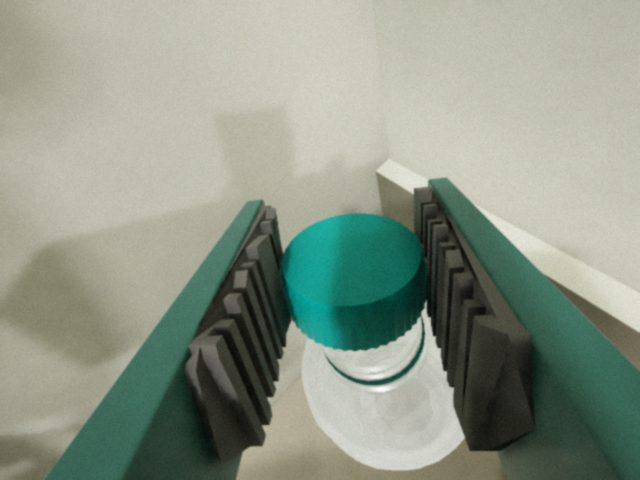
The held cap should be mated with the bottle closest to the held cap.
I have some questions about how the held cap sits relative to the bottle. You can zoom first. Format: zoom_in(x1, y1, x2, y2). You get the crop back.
zoom_in(200, 190, 420, 410)
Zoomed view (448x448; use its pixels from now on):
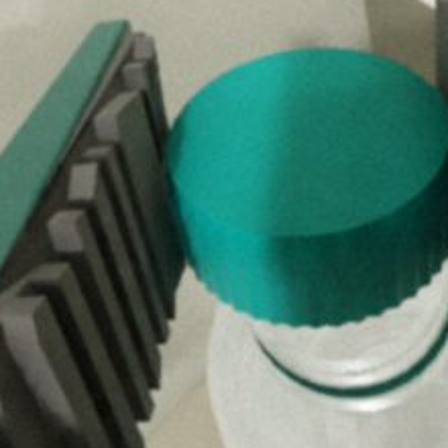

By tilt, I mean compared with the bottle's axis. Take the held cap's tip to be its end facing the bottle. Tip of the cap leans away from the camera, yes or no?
No

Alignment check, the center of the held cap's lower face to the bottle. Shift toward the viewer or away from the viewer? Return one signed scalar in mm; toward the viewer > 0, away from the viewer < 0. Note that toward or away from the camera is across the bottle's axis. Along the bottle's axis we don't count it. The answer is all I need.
2.8

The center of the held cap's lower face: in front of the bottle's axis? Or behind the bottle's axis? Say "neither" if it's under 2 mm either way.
Behind
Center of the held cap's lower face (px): (315, 205)
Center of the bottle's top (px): (335, 257)
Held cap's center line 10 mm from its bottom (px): (306, 141)
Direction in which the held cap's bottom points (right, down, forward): [0.16, 0.78, 0.61]
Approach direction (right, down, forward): [0.25, 0.50, 0.83]
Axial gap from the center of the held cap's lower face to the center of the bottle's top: 10.9 mm
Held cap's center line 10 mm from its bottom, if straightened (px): (299, 169)
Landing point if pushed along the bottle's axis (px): (328, 236)
